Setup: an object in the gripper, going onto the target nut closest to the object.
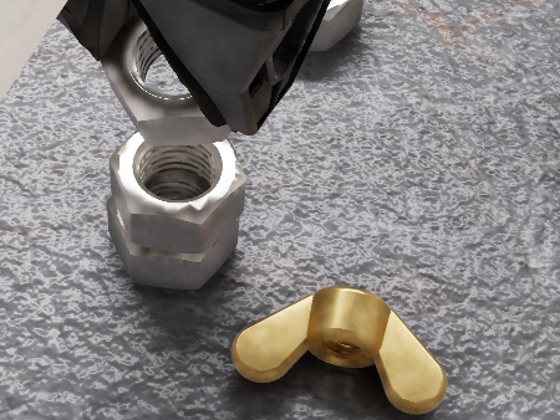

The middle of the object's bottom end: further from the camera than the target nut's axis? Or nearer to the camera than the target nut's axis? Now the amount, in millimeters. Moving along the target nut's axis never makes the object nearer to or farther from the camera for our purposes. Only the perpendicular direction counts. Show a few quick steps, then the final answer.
Bottom at (186, 86), target nut at (178, 165)
Gap along the axis ≈ 20.7 mm
Pushed straight on, it lands at (185, 154)
Its miss has a component of 11.8 px further from the camera
Scale that way ≈ 4.24 px/mm
Offset = 11.8 / 4.24 = 2.8 mm
Answer: 2.8 mm further

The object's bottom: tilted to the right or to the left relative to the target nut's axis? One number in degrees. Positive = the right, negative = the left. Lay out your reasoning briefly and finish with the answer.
Bottom at (186, 86)
10 mm back along its center line: (179, 60)
If it were straight, that would be at (187, 49)
The difference has a component of 8.0 px to the left
At about 5.82 px/mm, that's 8.0 / 5.82 = 1.4 mm
Its back end leans asin(1.4 / 10) = 8° that way, so its bottom points to the right
Answer: 8

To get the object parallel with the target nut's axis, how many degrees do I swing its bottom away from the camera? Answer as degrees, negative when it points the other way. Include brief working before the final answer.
If it were straight, the object would be seen about 39° from end-on
It's seen about 27° from end-on
Its back end leans 39 - 27 = 12° nearer to the camera, so its bottom points further from the camera
Answer: -12
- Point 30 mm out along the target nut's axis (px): (178, 64)
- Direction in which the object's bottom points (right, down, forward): [0.09, 0.33, 0.94]
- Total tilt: 15 degrees
